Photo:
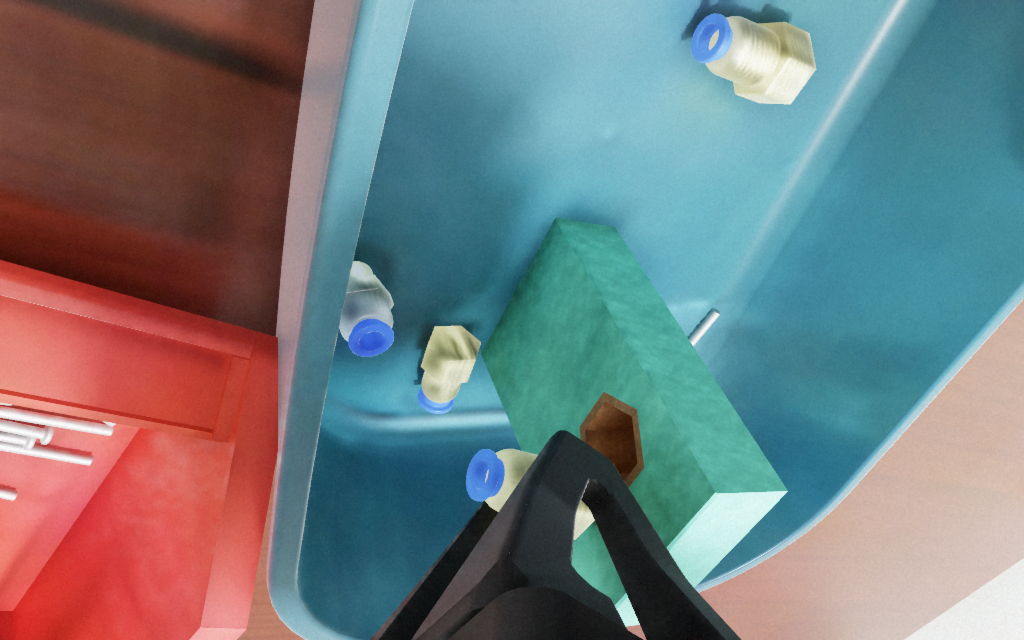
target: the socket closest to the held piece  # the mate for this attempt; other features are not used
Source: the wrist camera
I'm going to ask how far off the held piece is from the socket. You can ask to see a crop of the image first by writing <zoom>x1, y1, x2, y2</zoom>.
<zoom>420, 310, 720, 610</zoom>
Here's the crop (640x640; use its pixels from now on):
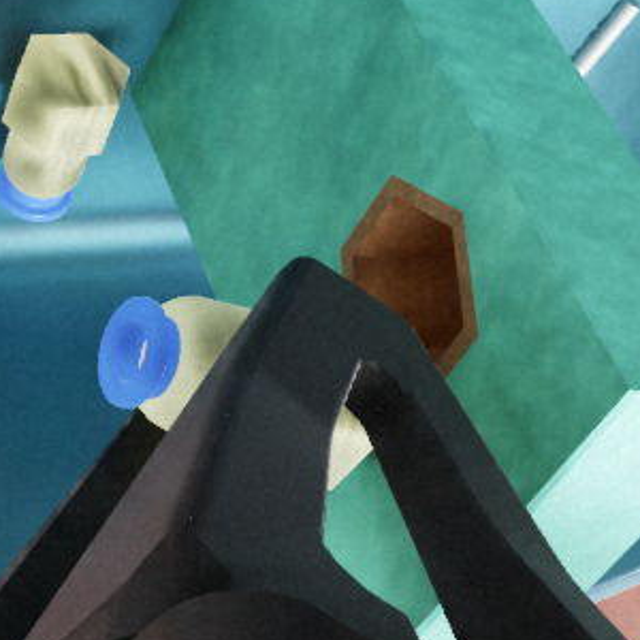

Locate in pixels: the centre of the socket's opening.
[405, 290]

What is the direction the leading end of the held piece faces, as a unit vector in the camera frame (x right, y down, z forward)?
[0.81, 0.28, 0.51]

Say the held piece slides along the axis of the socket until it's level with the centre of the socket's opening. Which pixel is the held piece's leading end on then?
[413, 395]

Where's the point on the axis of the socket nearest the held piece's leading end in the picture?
[330, 290]

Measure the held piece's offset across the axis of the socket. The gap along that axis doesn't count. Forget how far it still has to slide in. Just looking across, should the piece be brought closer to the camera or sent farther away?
farther away

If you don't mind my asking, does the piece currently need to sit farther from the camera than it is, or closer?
farther

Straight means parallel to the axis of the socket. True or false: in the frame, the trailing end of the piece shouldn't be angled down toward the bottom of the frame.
False

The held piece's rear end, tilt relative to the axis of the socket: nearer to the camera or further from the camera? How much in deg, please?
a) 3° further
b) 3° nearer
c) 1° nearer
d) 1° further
b

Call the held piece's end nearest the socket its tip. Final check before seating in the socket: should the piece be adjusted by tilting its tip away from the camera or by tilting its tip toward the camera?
It should be adjusted by tilting its tip 3° toward the camera.
